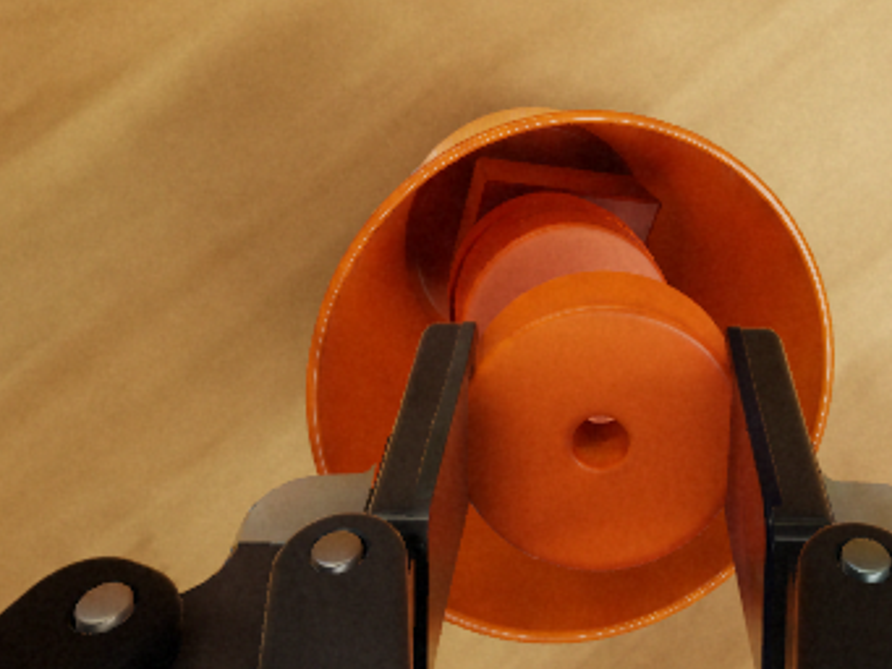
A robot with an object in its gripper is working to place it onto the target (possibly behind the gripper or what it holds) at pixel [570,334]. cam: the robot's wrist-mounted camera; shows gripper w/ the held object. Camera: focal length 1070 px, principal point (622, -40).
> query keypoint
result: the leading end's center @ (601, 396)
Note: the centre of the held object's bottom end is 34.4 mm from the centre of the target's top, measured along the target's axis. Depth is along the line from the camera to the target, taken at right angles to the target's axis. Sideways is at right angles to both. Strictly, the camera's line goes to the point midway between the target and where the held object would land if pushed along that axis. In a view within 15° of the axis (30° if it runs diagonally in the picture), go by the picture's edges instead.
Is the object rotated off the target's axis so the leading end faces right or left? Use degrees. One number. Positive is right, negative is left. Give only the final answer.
12
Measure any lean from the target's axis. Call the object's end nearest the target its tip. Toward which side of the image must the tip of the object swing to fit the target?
Left
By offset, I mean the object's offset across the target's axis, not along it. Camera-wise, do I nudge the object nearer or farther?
farther
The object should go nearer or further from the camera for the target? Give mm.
Further, 3.6 mm.
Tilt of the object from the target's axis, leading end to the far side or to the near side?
Near side
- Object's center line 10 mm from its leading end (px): (601, 443)
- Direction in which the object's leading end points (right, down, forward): [-0.02, -0.18, 0.98]
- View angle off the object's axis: 33°
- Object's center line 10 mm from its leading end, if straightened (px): (614, 429)
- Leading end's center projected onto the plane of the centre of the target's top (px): (566, 312)
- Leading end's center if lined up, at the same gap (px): (605, 423)
